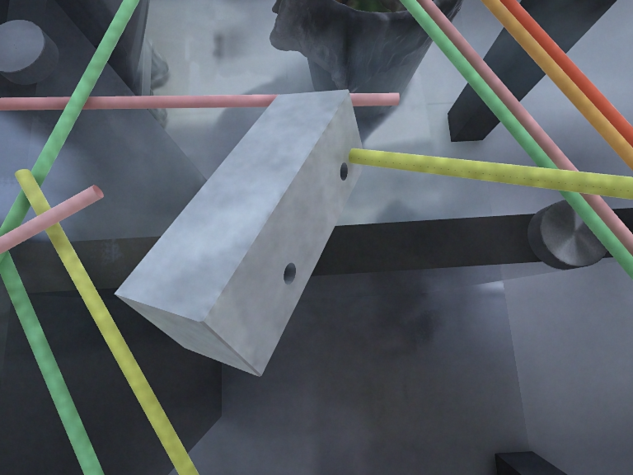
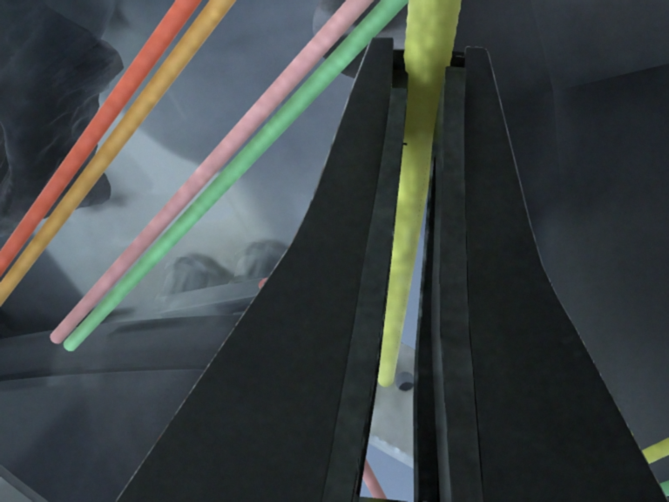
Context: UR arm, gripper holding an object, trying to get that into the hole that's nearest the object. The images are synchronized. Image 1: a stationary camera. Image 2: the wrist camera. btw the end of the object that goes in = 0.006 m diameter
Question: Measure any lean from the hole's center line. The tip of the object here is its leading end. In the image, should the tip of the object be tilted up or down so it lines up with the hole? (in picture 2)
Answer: down
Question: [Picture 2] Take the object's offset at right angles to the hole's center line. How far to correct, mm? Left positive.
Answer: -7 mm
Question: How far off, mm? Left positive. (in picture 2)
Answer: 7 mm
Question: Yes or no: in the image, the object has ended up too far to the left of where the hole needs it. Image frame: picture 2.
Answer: Yes
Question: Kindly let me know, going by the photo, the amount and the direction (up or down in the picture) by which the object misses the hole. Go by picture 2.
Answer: Up, 1 mm
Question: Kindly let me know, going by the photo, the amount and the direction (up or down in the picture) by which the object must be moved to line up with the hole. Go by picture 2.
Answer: Down, 1 mm
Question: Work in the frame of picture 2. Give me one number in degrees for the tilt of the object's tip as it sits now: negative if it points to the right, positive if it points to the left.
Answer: +6°
